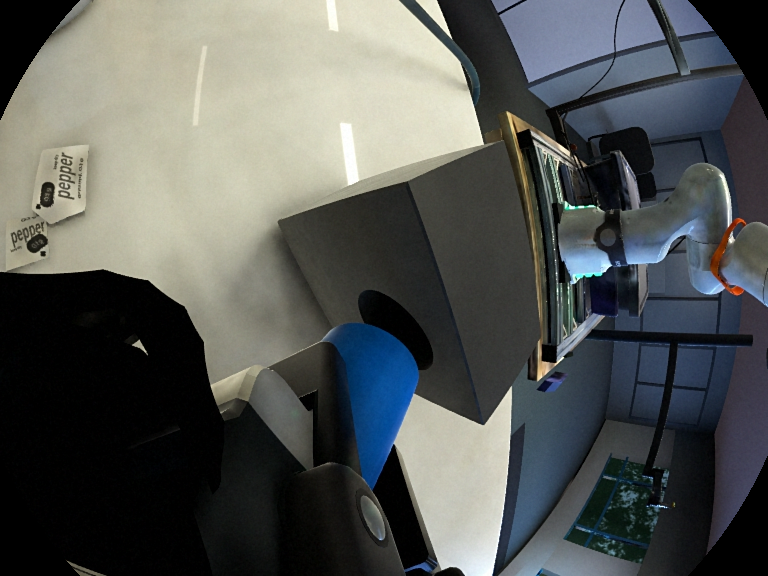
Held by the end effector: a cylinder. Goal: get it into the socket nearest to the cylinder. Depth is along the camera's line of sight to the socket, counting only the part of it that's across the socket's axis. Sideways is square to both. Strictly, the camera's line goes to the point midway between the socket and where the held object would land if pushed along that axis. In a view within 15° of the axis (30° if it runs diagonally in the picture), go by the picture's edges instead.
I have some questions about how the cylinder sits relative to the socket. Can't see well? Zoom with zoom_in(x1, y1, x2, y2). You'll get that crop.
zoom_in(250, 170, 530, 450)
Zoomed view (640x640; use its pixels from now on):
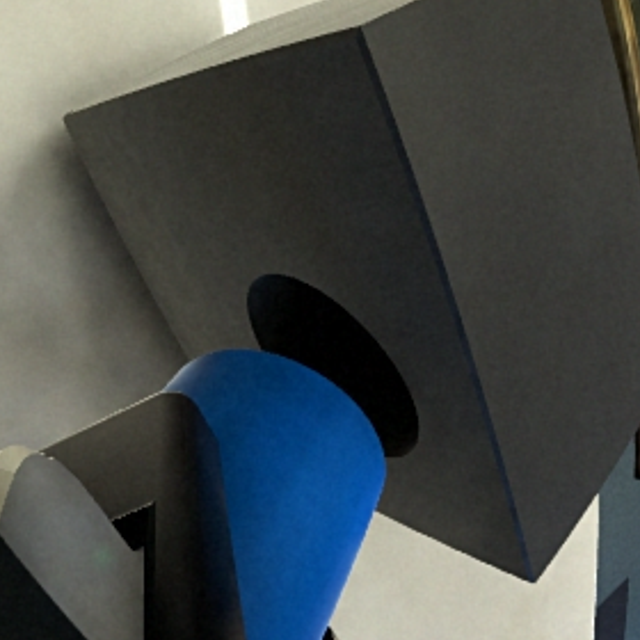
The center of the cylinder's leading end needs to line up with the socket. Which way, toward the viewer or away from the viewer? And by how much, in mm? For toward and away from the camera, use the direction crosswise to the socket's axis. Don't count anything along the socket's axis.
8.8 mm away
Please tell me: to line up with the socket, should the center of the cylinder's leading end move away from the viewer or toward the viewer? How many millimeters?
8.8 mm away
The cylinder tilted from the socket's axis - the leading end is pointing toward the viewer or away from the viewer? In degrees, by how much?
26° away
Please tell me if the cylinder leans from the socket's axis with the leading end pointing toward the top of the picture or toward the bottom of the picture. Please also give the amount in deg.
12° up
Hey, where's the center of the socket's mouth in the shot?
[326, 370]
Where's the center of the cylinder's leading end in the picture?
[273, 443]
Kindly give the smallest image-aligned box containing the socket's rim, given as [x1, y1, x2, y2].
[247, 273, 418, 457]
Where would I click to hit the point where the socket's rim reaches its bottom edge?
[404, 455]
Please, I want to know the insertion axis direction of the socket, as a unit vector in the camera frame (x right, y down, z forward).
[0.69, -0.53, 0.49]
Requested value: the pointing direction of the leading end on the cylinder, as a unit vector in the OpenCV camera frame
[0.35, -0.45, 0.82]
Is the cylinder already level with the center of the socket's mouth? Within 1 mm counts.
no
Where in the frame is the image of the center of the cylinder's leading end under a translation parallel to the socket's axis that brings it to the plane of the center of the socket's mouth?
[357, 366]
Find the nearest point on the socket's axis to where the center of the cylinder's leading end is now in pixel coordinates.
[247, 440]
